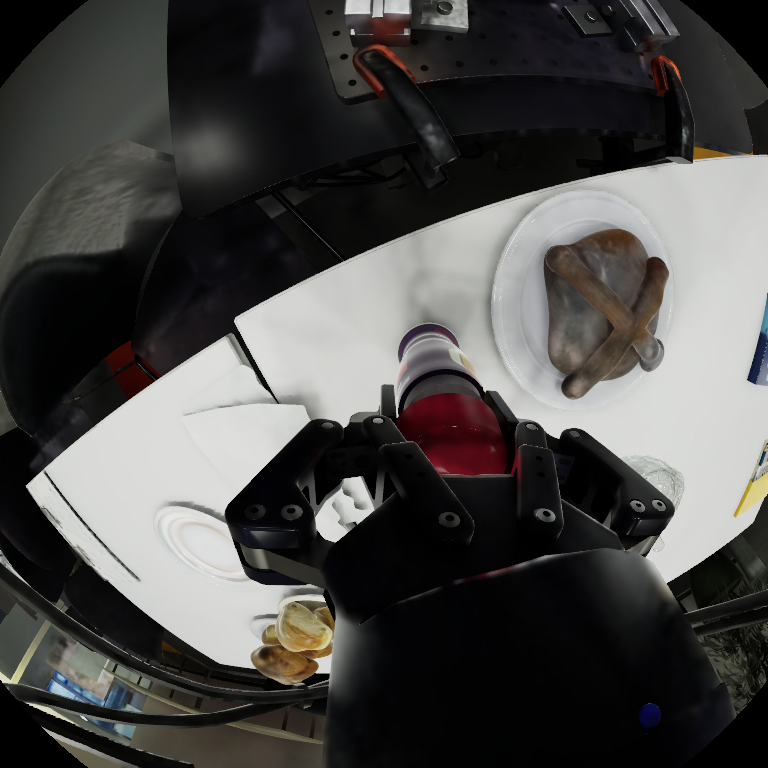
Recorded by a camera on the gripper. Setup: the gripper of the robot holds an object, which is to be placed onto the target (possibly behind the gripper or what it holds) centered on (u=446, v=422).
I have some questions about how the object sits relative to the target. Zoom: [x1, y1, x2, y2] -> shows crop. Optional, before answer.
[380, 360, 540, 520]
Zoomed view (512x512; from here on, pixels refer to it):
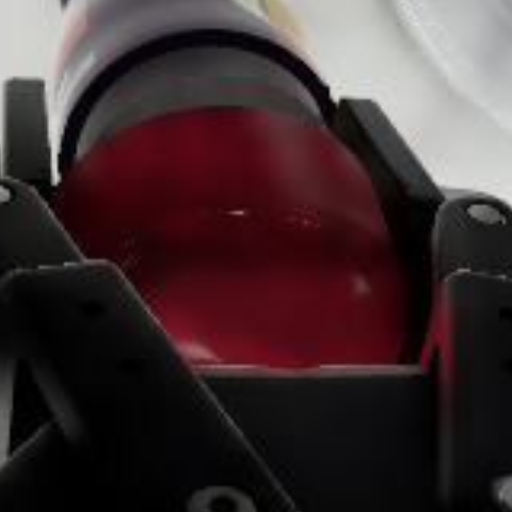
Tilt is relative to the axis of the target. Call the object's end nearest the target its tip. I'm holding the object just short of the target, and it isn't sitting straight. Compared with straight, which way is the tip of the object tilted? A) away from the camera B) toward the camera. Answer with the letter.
B
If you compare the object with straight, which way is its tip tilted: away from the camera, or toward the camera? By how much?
Toward the camera, 8 degrees
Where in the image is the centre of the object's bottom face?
[207, 250]
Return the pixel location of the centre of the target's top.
[211, 199]
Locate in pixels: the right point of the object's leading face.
[378, 211]
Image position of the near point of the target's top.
[183, 78]
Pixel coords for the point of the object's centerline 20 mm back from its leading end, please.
[225, 351]
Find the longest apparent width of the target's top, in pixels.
270 px
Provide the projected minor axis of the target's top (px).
228 px
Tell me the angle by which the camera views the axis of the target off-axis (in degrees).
31°
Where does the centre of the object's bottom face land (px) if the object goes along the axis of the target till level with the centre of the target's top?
[197, 201]
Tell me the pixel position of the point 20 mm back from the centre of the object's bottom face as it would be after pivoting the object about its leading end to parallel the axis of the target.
[225, 335]
